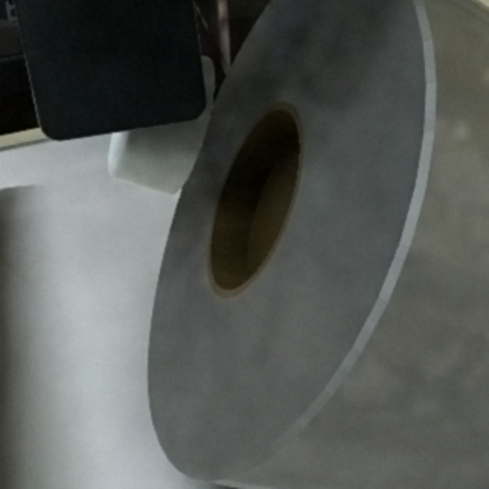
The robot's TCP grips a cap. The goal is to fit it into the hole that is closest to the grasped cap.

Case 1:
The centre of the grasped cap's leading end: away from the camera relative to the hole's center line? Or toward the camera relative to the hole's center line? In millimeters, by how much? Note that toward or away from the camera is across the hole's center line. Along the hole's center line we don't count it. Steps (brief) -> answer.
Leading end at (188, 126), hole at (251, 198)
Gap along the axis ≈ 7.0 mm
Pushed straight in, it lands at (229, 141)
Its miss has a component of 38.5 px away from the camera
Scale that way ≈ 2.3 px/mm
Offset = 38.5 / 2.3 = 16.7 mm
=> away, 16.7 mm

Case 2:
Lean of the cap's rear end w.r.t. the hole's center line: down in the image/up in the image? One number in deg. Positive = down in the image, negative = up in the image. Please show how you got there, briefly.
Leading end at (188, 126)
10 mm back along its center line: (126, 108)
If it were straight, that would be at (127, 104)
The difference has a component of 3.9 px down in the image
At about 6.6 px/mm, that's 3.9 / 6.6 = 0.6 mm
Its rear end leans asin(0.6 / 10) = 3° that way, so its leading end points up in the image
=> 3
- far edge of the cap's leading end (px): (174, 123)
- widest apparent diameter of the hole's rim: 190 px
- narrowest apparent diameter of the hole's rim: 68 px
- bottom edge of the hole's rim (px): (218, 286)
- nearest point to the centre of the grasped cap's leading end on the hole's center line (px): (203, 181)
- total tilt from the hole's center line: 3 deg
